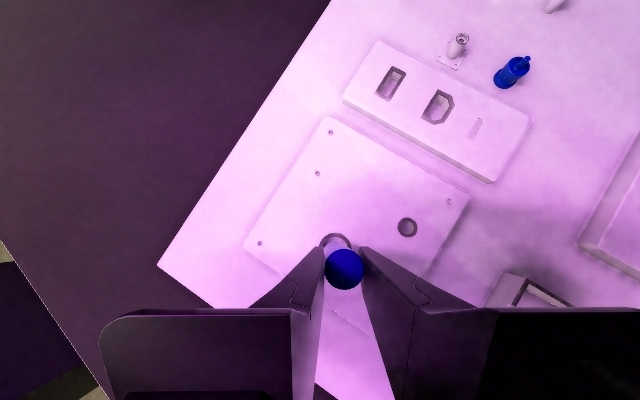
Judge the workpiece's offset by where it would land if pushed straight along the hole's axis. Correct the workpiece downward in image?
No

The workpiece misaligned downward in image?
Yes

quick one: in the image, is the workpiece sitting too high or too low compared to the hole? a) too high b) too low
b

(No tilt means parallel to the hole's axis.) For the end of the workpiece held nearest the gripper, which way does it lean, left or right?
right

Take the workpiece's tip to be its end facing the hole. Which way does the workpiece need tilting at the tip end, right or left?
Right

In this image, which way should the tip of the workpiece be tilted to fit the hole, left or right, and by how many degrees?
Right, 5 degrees
